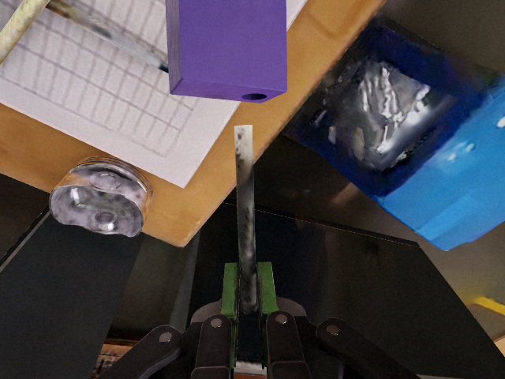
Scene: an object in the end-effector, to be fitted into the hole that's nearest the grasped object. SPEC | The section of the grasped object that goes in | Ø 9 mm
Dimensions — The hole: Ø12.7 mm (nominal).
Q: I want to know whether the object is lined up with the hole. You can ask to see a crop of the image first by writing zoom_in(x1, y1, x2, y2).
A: zoom_in(160, 50, 300, 190)
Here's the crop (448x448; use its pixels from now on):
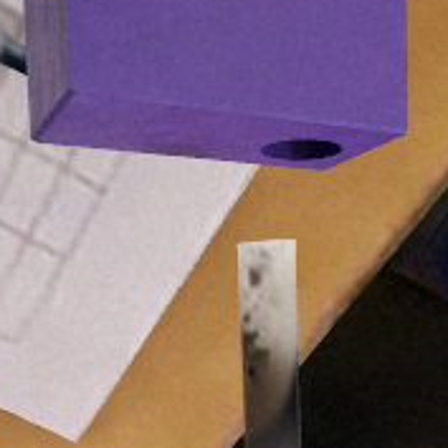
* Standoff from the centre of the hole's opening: 14 mm
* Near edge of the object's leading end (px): [265, 239]
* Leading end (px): [266, 240]
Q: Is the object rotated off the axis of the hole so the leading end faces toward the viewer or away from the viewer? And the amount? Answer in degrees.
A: 5° toward
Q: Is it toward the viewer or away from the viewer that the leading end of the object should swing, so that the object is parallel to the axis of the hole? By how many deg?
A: 5° away
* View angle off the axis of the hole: 76°
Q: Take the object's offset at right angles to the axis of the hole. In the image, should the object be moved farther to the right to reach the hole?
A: Yes
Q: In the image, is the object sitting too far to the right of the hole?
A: No
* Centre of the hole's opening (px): [301, 150]
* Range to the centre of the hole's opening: 14.4 cm
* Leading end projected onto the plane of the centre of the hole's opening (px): [263, 147]
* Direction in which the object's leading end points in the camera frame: [-0.03, -0.98, -0.17]
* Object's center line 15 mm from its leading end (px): [269, 338]
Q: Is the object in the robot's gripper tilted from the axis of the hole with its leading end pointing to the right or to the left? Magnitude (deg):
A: 0°
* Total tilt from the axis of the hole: 5°
